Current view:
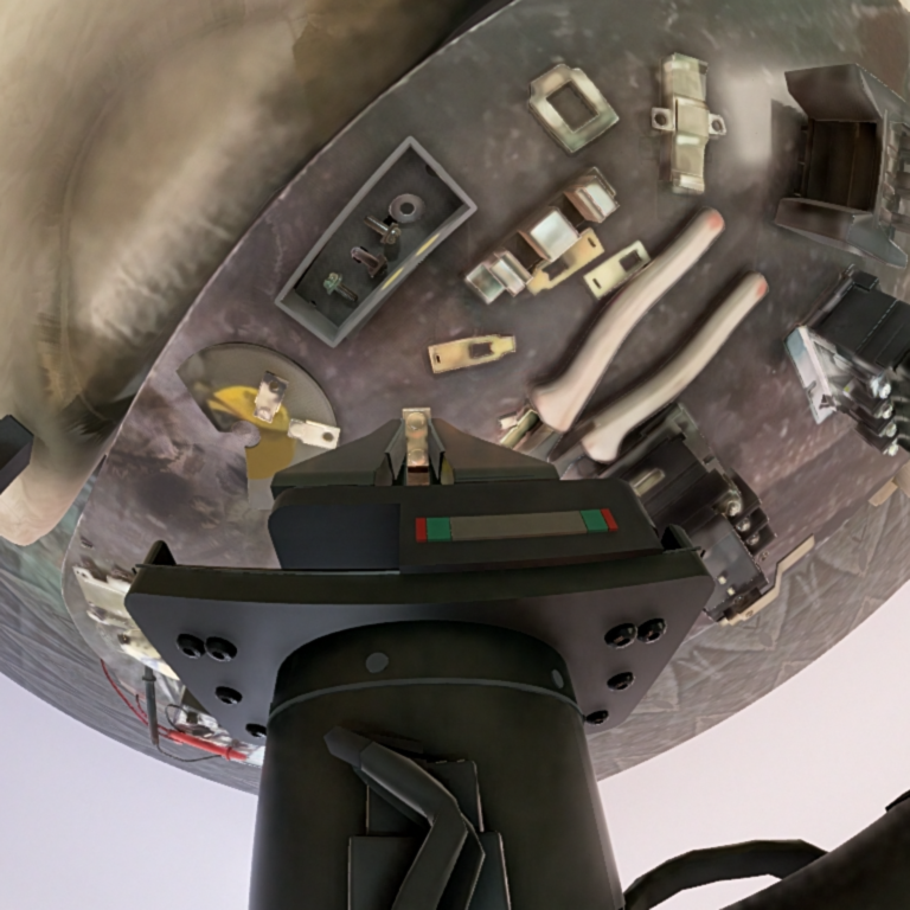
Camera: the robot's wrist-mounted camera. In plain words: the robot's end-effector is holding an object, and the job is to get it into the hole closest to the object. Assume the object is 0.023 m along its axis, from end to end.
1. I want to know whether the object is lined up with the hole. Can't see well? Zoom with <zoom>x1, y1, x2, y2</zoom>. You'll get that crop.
<zoom>380, 380, 500, 500</zoom>
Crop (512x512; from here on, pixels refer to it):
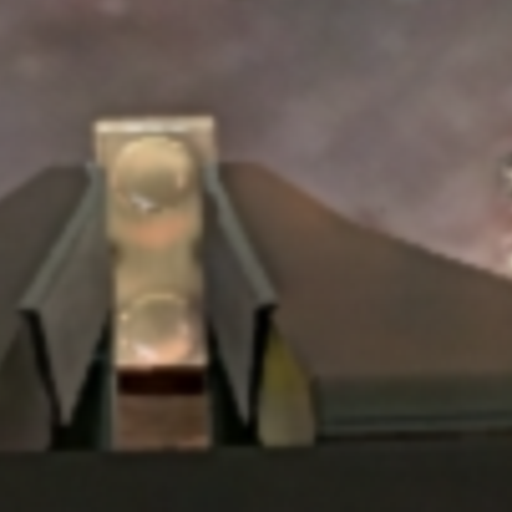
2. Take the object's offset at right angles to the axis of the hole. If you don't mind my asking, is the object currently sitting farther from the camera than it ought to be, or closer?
closer
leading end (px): (161, 364)
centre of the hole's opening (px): (162, 384)
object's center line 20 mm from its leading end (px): (155, 162)
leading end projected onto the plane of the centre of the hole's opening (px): (161, 419)
